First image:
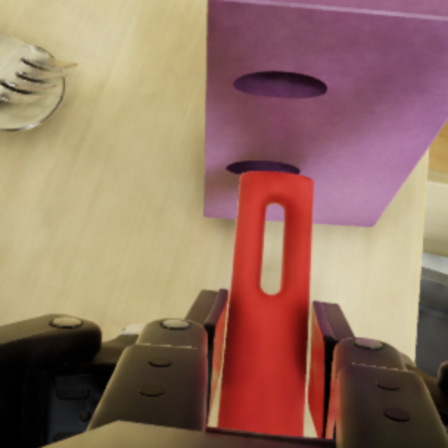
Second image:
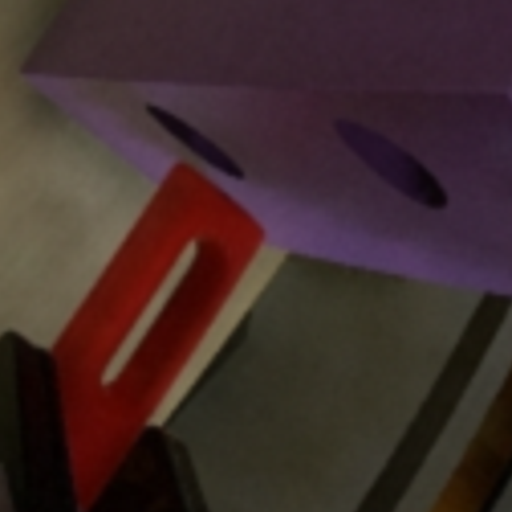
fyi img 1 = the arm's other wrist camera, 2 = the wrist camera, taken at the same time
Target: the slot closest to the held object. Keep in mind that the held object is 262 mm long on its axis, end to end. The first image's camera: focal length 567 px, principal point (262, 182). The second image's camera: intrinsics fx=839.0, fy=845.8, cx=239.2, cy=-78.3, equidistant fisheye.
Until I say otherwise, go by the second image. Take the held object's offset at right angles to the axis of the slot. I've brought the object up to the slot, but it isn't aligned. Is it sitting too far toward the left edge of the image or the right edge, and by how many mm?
The right edge, 8.3 mm
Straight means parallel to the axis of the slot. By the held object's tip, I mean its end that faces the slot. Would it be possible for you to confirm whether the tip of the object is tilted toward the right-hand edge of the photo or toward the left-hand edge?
It is tilted toward the right-hand edge.
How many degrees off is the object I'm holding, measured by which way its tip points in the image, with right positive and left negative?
4°
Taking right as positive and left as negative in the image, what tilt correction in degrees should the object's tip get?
-4°
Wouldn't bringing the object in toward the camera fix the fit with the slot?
No
